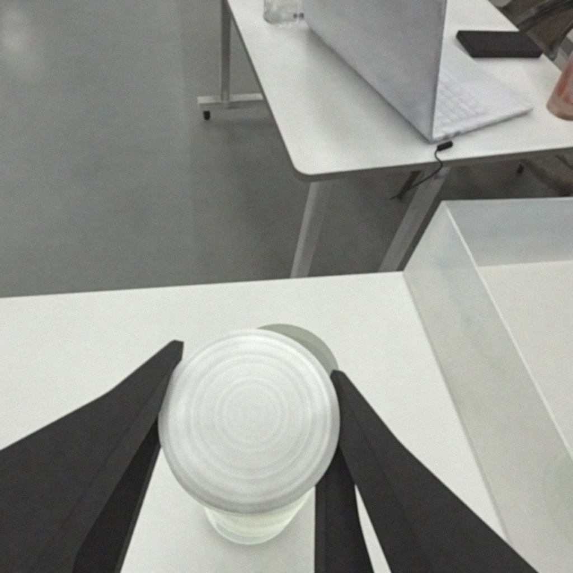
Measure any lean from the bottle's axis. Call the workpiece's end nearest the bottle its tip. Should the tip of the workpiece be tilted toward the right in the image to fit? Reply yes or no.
yes

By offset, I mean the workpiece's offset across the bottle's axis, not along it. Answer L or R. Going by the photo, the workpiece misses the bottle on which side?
L

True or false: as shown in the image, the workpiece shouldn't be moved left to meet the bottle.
True

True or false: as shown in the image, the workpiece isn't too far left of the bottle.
False

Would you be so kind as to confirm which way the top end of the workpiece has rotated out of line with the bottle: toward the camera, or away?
Toward

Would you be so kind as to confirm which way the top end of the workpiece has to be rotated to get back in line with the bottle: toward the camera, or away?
Away

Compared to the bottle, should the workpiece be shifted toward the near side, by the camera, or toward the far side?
Toward the far side, 21.1 mm.
